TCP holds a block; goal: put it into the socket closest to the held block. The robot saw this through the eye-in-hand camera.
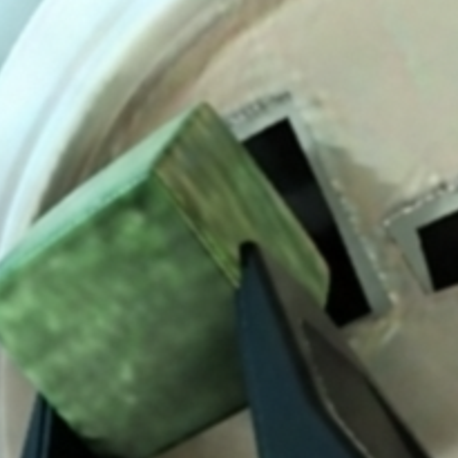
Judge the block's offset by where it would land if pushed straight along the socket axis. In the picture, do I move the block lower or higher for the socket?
Move it lower in the picture.
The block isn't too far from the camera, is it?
Yes, it is.
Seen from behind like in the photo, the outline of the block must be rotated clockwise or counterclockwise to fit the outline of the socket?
clockwise
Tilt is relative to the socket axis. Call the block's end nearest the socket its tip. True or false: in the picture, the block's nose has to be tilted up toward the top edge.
False
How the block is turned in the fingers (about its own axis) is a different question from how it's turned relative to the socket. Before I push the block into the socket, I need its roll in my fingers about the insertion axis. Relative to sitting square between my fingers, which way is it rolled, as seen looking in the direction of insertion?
Clockwise
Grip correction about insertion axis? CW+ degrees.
-2°
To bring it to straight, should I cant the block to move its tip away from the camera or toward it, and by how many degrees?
Tip toward the camera, 9°
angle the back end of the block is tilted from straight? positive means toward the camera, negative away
+9°
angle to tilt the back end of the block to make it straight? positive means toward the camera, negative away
-9°
